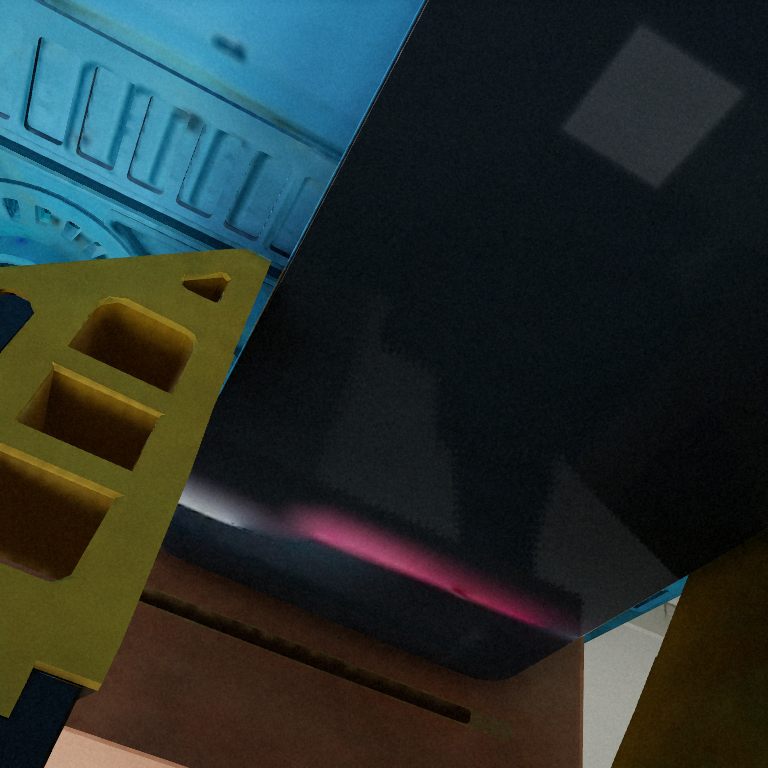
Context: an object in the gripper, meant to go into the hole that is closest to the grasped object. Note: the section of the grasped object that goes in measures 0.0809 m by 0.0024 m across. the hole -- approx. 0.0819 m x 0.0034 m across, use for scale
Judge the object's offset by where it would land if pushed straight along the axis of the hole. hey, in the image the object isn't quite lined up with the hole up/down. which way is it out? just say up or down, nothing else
up
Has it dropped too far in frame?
No
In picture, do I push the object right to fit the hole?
No
